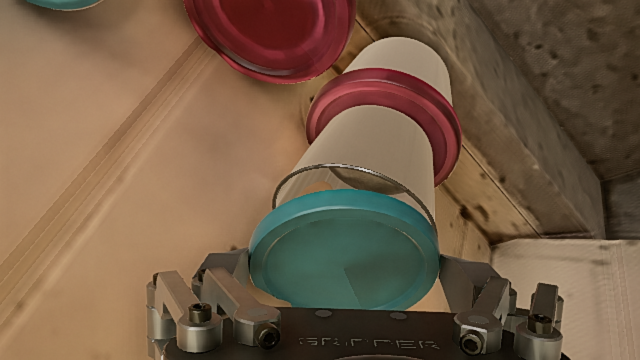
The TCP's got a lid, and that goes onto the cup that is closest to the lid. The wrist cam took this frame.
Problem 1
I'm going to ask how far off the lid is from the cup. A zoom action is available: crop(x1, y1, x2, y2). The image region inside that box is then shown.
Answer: crop(180, 70, 470, 360)
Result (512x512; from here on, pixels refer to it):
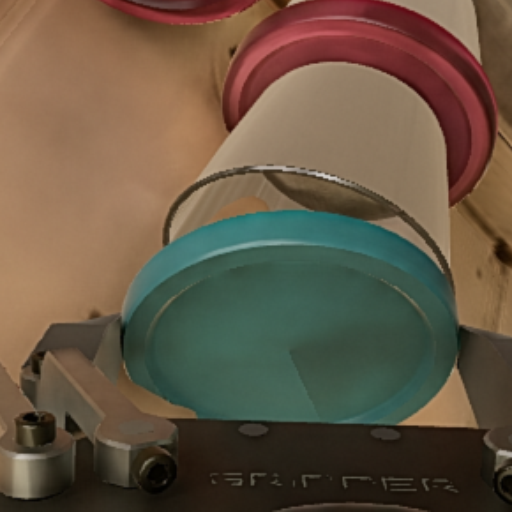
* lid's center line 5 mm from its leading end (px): (288, 346)

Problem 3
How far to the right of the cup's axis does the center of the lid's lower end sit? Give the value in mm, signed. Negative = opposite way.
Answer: 1
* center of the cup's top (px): (302, 278)
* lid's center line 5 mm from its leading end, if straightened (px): (283, 346)

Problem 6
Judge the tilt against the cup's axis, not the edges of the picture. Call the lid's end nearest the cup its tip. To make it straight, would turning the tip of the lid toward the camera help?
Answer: Yes

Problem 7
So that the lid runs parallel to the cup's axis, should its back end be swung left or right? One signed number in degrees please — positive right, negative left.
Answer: -15

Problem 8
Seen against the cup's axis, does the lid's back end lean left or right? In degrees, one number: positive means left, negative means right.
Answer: -15
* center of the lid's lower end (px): (288, 329)
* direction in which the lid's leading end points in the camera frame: [0.01, -0.68, 0.73]
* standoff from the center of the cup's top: 16 mm
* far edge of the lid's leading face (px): (262, 422)
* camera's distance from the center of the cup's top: 23.6 cm
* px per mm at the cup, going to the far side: 2.4
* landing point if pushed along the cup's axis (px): (304, 279)
